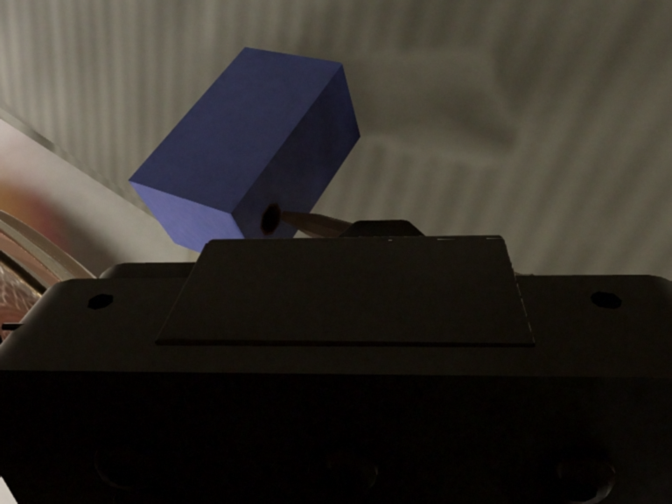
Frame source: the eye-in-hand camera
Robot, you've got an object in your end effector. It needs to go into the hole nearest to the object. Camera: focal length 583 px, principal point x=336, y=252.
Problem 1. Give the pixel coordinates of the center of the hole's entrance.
x=270, y=219
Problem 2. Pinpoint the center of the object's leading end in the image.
x=283, y=215
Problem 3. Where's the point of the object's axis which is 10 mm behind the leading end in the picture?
x=309, y=223
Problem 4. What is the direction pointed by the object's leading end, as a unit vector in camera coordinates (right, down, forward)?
[-0.80, -0.27, 0.54]
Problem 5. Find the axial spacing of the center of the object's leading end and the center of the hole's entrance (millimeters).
2.4
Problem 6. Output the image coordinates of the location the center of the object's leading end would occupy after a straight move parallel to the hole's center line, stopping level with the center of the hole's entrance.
x=276, y=213
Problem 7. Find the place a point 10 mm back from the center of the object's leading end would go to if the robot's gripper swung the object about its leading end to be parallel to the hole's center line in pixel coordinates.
x=311, y=224
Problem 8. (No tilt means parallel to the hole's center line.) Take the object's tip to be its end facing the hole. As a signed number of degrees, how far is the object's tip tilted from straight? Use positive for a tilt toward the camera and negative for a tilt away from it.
-6°
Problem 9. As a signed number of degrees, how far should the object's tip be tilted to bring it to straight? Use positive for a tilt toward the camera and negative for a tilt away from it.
+6°
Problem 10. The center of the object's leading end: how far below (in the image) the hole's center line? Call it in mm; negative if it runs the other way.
-2.3
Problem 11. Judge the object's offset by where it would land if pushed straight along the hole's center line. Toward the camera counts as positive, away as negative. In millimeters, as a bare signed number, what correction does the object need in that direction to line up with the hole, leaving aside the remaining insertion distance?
2.1
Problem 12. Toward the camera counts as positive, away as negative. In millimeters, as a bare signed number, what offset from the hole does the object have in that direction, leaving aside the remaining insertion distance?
-2.1
